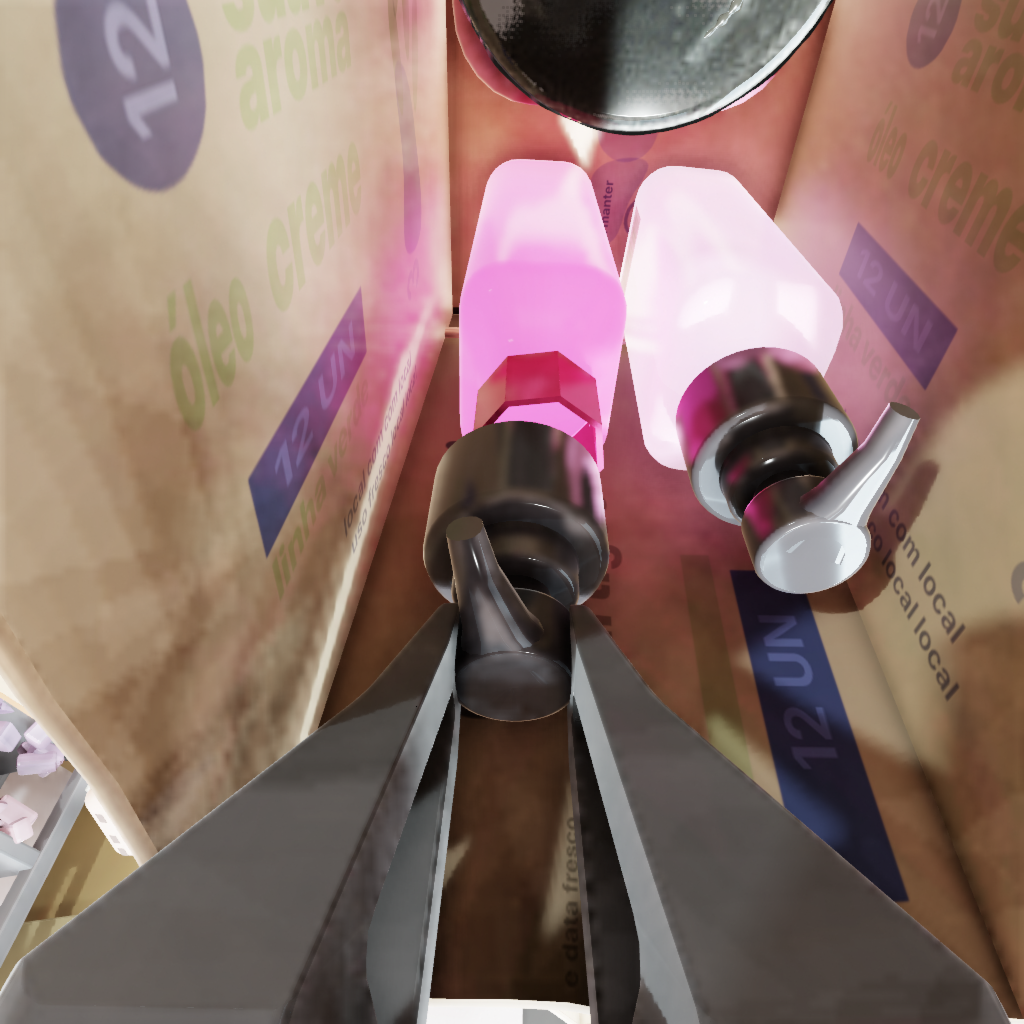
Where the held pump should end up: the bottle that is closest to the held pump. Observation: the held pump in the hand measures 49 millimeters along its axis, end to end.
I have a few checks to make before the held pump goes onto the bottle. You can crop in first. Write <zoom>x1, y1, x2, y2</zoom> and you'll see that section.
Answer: <zoom>280, 250, 770, 740</zoom>
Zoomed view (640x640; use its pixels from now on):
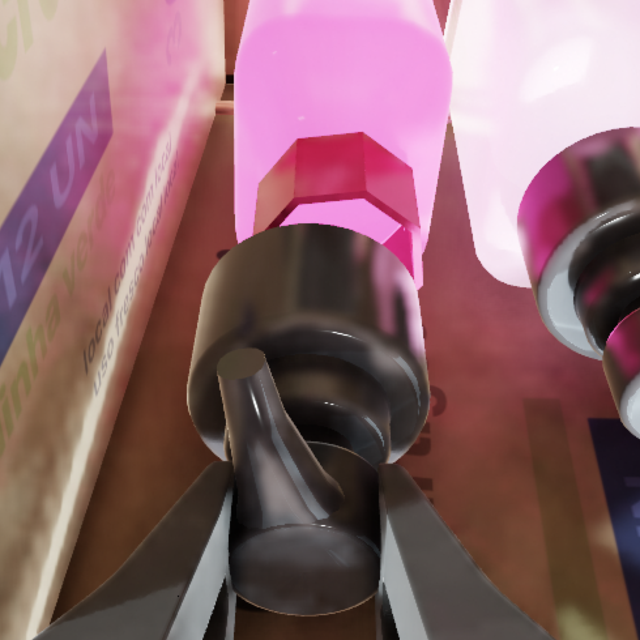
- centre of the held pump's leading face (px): [310, 314]
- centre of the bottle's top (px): [338, 265]
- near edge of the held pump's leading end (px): [309, 222]
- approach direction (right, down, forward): [0.02, -0.66, 0.75]
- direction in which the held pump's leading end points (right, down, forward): [0.02, -0.66, 0.75]
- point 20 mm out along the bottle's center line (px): [339, 344]
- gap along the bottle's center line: 8.6 mm
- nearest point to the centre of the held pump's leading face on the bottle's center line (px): [338, 297]
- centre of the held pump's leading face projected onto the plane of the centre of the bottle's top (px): [311, 281]

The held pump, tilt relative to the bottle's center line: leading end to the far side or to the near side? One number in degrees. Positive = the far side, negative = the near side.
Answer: -0.3

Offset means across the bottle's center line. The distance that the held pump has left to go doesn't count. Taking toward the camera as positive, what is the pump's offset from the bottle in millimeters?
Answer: -3.5 mm

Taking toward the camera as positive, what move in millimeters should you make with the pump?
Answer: 3.5 mm
